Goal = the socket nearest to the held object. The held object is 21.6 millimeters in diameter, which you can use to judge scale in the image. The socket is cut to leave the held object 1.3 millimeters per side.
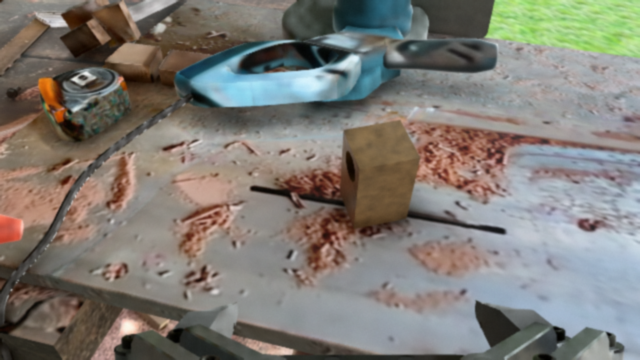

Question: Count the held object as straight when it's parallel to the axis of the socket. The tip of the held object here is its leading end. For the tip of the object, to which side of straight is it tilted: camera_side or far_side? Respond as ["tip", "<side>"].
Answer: ["tip", "far_side"]

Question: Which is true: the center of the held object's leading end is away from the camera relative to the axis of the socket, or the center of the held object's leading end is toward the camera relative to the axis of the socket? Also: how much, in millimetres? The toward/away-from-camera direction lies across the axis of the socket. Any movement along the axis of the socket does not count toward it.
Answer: Unclear from this view: somewhere between 9.0 mm toward and 5.0 mm away. I'd look again from closer, or from another side.

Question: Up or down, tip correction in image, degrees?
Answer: Up 14.1°
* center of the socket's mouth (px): (350, 166)
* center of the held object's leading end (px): (20, 229)
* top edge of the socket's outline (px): (347, 150)
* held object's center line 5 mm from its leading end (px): (12, 229)
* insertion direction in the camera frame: [0.97, -0.19, 0.17]
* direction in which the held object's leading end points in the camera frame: [0.96, 0.06, 0.27]
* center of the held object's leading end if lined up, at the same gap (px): (20, 229)
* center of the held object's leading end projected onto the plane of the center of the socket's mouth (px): (350, 167)
